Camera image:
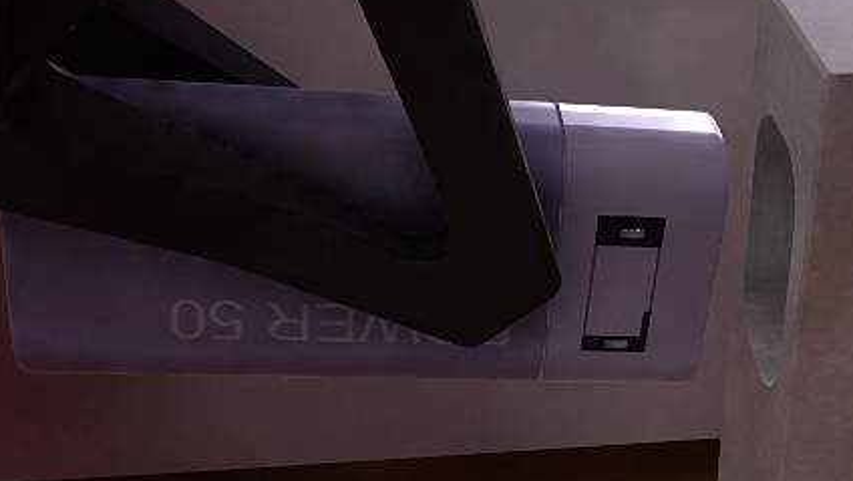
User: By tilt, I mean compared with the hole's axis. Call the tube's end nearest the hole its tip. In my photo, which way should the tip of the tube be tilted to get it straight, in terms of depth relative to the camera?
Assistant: Toward the camera
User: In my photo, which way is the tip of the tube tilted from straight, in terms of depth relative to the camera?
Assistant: Away from the camera
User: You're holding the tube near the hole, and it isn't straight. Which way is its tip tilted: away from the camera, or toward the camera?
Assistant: away
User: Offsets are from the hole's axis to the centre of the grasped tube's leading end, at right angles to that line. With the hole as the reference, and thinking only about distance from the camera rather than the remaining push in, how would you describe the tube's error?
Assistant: Closer to the camera than the target
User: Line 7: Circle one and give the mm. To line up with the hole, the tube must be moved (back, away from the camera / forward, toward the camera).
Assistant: Back, away from the camera, 6.2 mm
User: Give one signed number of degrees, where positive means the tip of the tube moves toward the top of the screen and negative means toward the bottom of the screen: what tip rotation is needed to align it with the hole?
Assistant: 4
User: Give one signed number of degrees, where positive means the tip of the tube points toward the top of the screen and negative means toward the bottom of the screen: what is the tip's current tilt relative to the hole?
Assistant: -4
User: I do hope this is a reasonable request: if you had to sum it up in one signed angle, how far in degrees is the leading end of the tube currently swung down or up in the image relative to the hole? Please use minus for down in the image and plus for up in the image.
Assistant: -4°
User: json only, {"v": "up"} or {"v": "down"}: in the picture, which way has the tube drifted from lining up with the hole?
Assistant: {"v": "up"}
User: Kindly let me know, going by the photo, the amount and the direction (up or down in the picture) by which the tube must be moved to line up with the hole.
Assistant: Down, 0.8 mm
